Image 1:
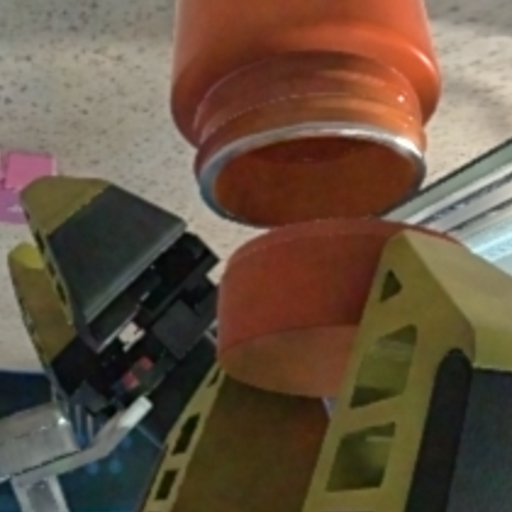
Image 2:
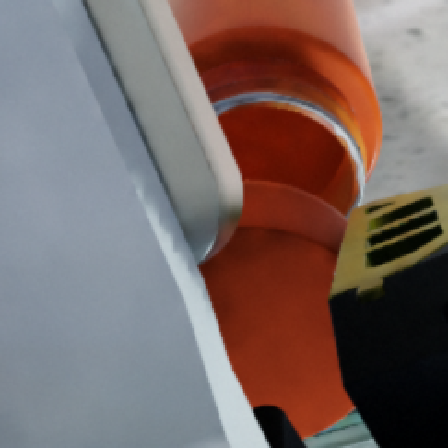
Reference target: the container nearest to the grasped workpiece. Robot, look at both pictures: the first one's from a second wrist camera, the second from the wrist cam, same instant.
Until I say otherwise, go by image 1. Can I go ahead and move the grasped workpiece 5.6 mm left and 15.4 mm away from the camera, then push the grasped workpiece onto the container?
Not yet. That move goes the wrong way. Swing the grasped workpiece's back end 6° right and 6° away from the camera, pivoting on its leading end. Shift the grasped workpiece 5.6 mm left and 15.4 mm toward the camera. Then push it straight on.
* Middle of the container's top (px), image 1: [313, 189]
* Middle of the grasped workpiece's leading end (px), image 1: [352, 279]
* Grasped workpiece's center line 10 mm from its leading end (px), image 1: [352, 327]
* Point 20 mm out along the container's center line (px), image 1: [323, 295]
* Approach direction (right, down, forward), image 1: [-0.11, -0.94, 0.31]
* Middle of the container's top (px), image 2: [262, 187]
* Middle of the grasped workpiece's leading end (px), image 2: [250, 291]
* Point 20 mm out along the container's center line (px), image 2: [265, 251]
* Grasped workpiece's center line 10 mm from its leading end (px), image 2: [248, 320]
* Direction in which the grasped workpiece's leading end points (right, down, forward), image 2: [0.00, -0.52, 0.85]
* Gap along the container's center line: 12.7 mm
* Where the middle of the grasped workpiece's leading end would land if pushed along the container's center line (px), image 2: [249, 251]
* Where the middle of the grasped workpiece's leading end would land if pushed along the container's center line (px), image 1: [346, 219]

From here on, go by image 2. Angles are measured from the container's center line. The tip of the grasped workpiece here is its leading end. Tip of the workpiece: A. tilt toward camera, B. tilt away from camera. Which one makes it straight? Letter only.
A

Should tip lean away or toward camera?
toward
